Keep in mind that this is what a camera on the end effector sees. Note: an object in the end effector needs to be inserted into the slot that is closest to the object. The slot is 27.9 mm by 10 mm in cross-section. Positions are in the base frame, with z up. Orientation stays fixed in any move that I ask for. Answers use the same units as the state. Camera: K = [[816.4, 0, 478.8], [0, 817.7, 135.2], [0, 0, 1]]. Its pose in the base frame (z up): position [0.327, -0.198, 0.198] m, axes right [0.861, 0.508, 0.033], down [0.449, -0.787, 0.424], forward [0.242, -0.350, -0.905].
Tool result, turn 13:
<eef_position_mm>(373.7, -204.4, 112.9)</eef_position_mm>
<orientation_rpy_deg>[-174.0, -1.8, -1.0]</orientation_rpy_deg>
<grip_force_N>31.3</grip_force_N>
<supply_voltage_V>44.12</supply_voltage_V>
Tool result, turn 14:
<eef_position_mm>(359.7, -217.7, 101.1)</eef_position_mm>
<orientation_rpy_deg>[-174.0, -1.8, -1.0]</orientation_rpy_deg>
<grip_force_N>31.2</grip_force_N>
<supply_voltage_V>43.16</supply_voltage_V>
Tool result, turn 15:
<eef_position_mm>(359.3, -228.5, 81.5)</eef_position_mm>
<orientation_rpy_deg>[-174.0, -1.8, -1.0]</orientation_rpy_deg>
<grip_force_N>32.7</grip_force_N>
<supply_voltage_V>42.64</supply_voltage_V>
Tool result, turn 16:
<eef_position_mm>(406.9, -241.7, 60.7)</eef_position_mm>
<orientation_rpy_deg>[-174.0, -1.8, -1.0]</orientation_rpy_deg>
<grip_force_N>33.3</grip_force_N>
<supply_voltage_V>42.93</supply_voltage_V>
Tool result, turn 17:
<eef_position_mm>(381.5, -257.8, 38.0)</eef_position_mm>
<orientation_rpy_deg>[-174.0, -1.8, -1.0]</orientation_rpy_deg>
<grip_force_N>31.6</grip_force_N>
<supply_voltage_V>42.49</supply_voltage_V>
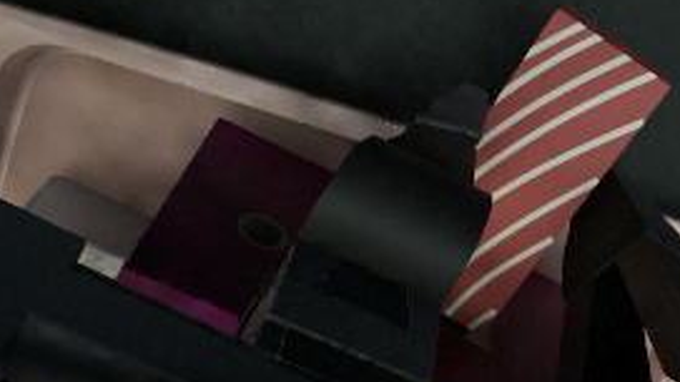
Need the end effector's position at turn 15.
(359.3, -228.5, 81.5)
